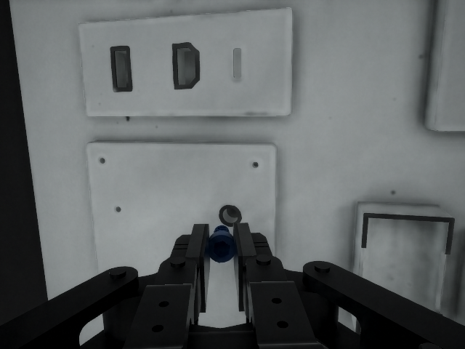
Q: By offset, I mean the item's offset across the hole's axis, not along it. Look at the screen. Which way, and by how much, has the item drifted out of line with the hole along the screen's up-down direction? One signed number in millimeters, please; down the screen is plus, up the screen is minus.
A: +5.6 mm
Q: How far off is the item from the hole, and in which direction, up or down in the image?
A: 5.6 mm down
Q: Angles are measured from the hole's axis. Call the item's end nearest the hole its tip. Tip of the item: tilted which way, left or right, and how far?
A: 14° to the left
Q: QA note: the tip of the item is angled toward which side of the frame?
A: Left
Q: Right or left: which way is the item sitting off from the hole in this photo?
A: left
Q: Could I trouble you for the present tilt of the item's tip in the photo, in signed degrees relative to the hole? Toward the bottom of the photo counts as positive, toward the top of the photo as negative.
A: +7°
